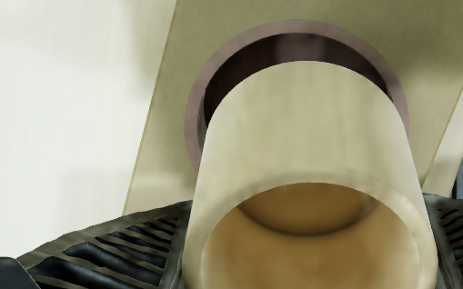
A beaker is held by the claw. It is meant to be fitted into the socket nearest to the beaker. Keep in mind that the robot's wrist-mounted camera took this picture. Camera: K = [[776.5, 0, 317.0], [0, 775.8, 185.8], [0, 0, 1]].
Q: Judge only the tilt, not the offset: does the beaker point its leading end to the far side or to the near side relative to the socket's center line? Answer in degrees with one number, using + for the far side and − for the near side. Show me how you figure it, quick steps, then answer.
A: If it were straight, the beaker would be seen about 21° from end-on
It's seen about 29° from end-on
Its tail end leans 29 - 21 = 8° to the far side, so its leading end points to the near side
So: -8
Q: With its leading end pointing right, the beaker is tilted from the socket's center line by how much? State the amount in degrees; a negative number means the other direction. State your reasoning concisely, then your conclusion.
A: Leading end at (306, 153)
50 mm back along its center line: (309, 259)
If it were straight, that would be at (310, 233)
The difference has a component of 1.9 px left
At about 4.33 px/mm, that's 1.9 / 4.33 = 0.4 mm
Its tail end leans asin(0.4 / 50) = 0° that way
So: 0
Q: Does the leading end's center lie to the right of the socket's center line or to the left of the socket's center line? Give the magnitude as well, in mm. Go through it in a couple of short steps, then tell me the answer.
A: Leading end at (306, 153), socket at (297, 131)
Gap along the axis ≈ 8.7 mm
Pushed straight in, it lands at (305, 143)
Its miss has a component of 7.8 px right
Scale that way ≈ 3.37 px/mm
Offset = 7.8 / 3.37 = 2.3 mm
So: Right, 2.3 mm
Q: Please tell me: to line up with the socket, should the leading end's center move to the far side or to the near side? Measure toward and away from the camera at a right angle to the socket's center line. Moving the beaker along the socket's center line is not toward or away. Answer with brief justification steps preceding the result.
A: Leading end at (306, 153), socket at (297, 131)
Gap along the axis ≈ 8.7 mm
Pushed straight in, it lands at (305, 143)
Its miss has a component of 11.7 px to the far side
Scale that way ≈ 3.16 px/mm
Offset = 11.7 / 3.16 = 3.7 mm
So: Near side
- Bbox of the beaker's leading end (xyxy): [205, 60, 406, 235]
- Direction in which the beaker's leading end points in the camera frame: [-0.03, -0.53, 0.85]
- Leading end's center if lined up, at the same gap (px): (297, 141)
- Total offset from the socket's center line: 4.3 mm
